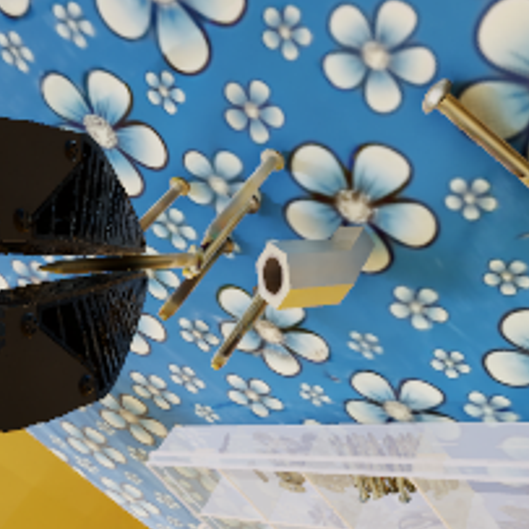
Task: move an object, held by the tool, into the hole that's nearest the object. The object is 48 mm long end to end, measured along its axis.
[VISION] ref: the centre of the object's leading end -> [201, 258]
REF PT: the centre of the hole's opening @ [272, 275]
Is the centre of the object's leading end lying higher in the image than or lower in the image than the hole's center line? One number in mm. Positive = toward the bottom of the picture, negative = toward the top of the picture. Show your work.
Leading end at [201, 258], hole at [272, 275]
Gap along the axis ≈ 27.0 mm
Pushed straight in, it lands at [274, 255]
Its miss has a component of 20.5 px toward the top of the picture
Scale that way ≈ 2.88 px/mm
Offset = 20.5 / 2.88 = 7.1 mm
Final answer: -7.1
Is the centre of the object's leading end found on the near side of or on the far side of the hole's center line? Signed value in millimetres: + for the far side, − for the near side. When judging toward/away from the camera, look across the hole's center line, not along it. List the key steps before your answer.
Leading end at [201, 258], hole at [272, 275]
Gap along the axis ≈ 27.0 mm
Pushed straight in, it lands at [274, 255]
Its miss has a component of 2.6 px to the near side
Scale that way ≈ 1.49 px/mm
Offset = 2.6 / 1.49 = 1.7 mm
Final answer: -1.7
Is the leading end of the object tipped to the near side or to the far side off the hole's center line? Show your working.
If it were straight, the object would be seen about 65° from end-on
It's seen about 69° from end-on
Its rear end leans 69 - 65 = 4° to the far side, so its leading end points to the near side
Final answer: Near side
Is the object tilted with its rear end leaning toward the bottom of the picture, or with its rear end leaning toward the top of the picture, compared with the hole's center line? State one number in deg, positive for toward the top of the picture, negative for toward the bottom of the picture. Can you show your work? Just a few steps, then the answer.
Leading end at [201, 258]
30 mm back along its center line: [104, 264]
If it were straight, that would be at [106, 263]
The difference has a component of 1.2 px toward the bottom of the picture
At about 3.4 px/mm, that's 1.2 / 3.4 = 0.4 mm
Its rear end leans asin(0.4 / 30) = 1° that way, so its leading end points toward the top of the picture
Final answer: -1
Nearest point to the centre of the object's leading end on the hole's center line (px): [200, 280]
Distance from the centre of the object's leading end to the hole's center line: 7.3 mm
